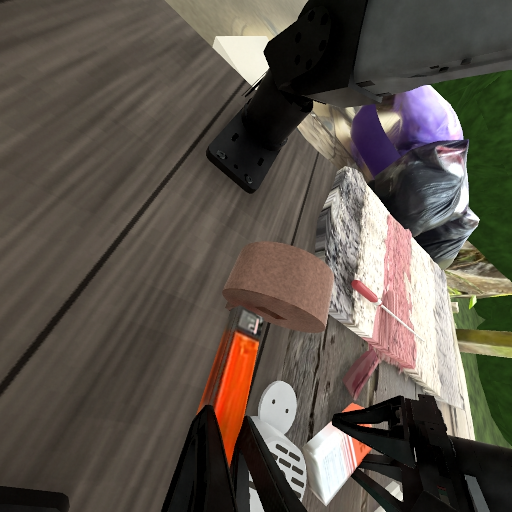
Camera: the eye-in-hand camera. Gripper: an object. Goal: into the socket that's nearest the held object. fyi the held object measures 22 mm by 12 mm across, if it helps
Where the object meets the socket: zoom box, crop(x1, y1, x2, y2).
crop(180, 240, 390, 450)
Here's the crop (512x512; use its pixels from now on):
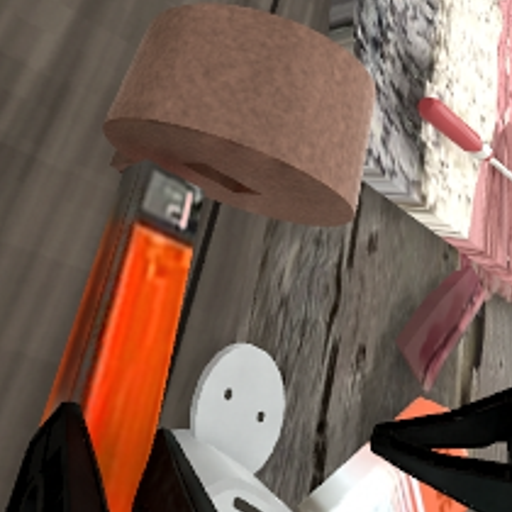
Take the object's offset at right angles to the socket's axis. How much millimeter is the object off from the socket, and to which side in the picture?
15.3 mm to the left
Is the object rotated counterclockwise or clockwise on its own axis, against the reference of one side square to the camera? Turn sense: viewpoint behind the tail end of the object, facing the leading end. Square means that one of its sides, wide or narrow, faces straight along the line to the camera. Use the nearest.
clockwise
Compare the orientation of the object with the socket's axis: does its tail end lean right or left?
right
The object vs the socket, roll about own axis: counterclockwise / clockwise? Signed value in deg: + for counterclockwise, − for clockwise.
-1
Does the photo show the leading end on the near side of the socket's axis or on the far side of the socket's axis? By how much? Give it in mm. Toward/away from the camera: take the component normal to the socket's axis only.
Unclear from this view: probably between 4.0 mm to the near side and 10.0 mm to the far side. A closer look or another angle would help.
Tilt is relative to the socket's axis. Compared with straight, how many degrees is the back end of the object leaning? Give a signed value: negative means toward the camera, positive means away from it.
-12°
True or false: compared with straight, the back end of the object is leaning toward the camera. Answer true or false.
true
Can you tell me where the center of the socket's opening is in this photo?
(219,178)
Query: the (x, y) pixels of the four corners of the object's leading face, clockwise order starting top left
(125,167), (146,158), (204,190), (180,197)
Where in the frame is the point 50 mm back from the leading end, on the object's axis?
(111,379)
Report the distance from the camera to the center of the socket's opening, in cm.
14.1 cm
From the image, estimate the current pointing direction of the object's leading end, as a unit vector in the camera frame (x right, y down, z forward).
[0.22, -0.75, 0.63]
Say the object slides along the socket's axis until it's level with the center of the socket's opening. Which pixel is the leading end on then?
(170,163)
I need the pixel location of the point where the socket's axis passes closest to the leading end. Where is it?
(214,195)
